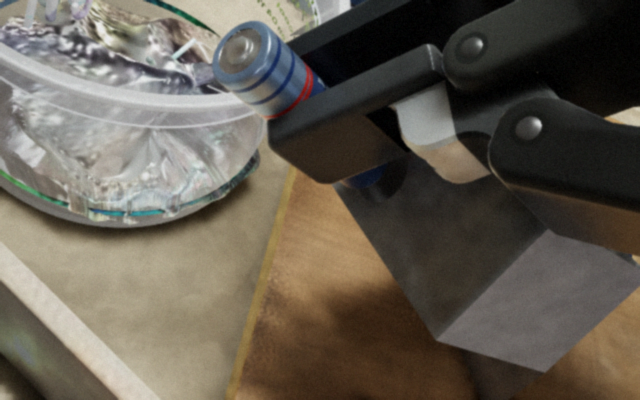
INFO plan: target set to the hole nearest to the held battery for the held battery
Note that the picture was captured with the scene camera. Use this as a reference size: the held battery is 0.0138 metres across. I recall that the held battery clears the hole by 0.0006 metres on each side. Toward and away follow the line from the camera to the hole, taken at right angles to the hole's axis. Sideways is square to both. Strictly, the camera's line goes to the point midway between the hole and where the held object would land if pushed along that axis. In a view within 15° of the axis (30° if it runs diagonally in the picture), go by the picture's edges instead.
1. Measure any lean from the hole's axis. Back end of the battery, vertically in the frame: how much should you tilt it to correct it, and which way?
9°, down
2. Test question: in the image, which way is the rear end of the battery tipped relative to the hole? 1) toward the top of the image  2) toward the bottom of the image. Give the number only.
1
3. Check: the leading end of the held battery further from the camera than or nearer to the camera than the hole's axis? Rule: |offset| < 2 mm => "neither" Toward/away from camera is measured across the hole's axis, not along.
Further
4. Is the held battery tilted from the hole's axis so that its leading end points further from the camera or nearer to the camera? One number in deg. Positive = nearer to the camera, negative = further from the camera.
-8
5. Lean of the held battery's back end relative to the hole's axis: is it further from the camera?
No
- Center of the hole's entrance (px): (382, 171)
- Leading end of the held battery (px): (363, 163)
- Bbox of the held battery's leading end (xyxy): [338, 137, 389, 190]
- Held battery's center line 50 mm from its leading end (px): (237, 48)
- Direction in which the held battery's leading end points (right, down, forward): [0.51, 0.38, 0.77]
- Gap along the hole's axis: 2 mm
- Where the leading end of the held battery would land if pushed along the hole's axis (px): (370, 166)
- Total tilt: 12 degrees
